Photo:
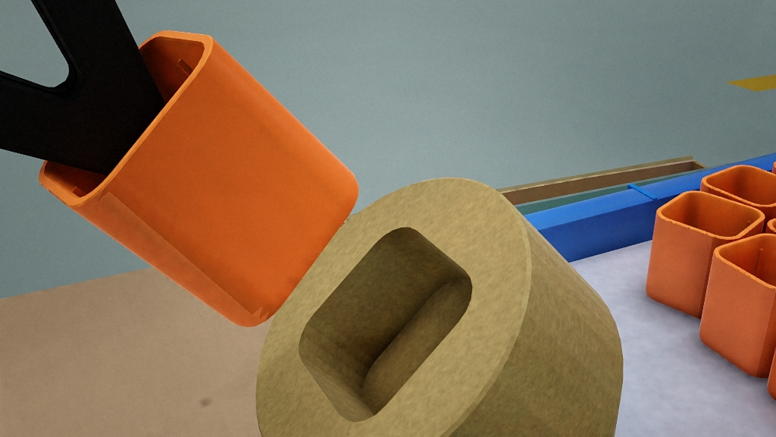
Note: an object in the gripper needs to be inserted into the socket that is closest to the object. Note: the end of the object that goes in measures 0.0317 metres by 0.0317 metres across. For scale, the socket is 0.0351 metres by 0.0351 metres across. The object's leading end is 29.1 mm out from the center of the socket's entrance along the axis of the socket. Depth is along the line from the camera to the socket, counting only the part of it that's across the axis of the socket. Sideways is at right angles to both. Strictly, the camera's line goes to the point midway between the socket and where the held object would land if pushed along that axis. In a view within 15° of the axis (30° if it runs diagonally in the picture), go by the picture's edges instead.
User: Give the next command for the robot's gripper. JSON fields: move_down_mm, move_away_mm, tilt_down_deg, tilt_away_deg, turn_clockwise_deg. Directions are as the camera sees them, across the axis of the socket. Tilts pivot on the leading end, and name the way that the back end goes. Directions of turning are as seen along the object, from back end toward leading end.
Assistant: {"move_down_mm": -0.3, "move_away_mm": 0.6, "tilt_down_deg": 1, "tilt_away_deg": -1, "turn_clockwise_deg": 11}

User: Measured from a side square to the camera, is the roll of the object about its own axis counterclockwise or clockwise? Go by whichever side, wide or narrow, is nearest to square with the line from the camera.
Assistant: counterclockwise

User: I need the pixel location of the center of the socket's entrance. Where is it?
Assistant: x=379, y=317

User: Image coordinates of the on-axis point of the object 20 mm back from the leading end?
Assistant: x=192, y=170

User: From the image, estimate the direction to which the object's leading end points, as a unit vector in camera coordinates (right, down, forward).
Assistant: [0.61, 0.57, 0.55]

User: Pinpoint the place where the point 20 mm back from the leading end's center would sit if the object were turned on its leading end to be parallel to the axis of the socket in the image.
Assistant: x=191, y=173

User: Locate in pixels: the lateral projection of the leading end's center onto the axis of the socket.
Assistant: x=276, y=237

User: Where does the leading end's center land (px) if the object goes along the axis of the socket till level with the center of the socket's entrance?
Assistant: x=380, y=320

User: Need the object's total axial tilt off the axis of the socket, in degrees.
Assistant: 2
